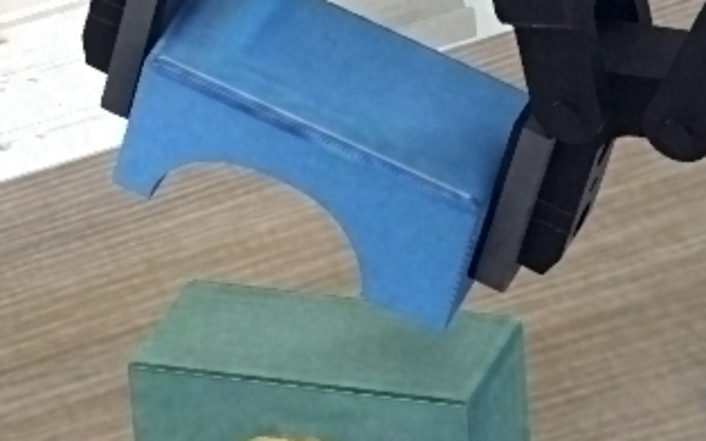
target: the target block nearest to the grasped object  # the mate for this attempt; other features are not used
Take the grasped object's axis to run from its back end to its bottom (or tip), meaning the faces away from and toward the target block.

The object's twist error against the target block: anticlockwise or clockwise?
The twist error is clockwise.

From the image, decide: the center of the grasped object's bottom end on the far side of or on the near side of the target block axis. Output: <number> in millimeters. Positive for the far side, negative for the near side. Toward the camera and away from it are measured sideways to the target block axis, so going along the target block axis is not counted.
-0.1

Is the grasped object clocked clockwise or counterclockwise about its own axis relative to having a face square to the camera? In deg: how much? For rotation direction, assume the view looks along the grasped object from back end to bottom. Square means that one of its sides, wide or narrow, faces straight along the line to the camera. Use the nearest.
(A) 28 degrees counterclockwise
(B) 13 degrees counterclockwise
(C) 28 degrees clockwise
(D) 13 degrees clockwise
D

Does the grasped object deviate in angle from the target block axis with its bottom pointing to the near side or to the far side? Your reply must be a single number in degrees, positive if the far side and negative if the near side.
18

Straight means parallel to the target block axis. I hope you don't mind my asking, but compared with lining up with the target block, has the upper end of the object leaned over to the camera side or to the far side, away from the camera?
Camera side

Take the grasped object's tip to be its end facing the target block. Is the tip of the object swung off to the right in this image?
No.
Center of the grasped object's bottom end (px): (312, 201)
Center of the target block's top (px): (325, 339)
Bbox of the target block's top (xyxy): [125, 275, 524, 405]
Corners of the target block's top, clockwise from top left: (186, 275), (524, 314), (469, 405), (125, 364)
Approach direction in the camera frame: [0.08, 0.87, 0.49]
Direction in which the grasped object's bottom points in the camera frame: [-0.17, 0.67, 0.72]
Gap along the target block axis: 26.8 mm
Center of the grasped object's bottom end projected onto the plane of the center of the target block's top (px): (323, 339)
